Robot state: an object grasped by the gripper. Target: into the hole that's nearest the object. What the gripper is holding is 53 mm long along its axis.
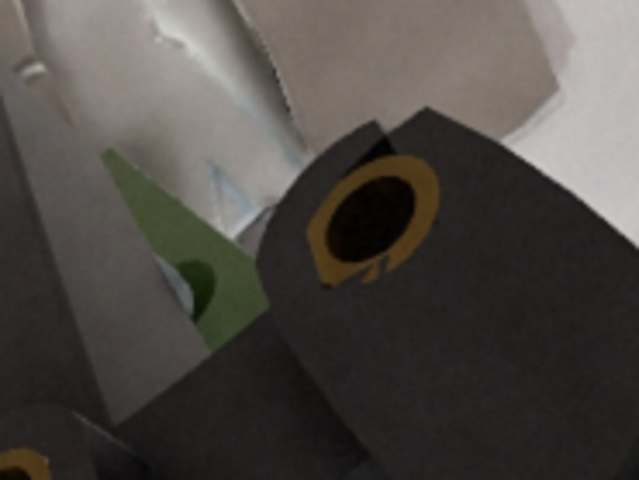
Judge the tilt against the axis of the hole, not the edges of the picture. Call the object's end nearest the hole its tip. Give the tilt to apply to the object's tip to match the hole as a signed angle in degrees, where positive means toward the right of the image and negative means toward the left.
-8.2°

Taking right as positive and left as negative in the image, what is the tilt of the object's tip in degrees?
8.2°

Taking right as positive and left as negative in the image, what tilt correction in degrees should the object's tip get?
-8.2°

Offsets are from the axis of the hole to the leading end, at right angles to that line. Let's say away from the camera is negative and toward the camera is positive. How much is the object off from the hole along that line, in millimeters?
+4.6 mm

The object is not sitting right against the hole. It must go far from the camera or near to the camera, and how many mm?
Far from the camera, by 4.6 mm.

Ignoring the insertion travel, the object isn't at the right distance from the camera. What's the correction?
Move it farther from the camera.

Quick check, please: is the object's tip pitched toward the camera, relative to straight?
No

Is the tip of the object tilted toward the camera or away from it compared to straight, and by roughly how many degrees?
Away from the camera, 14.6°
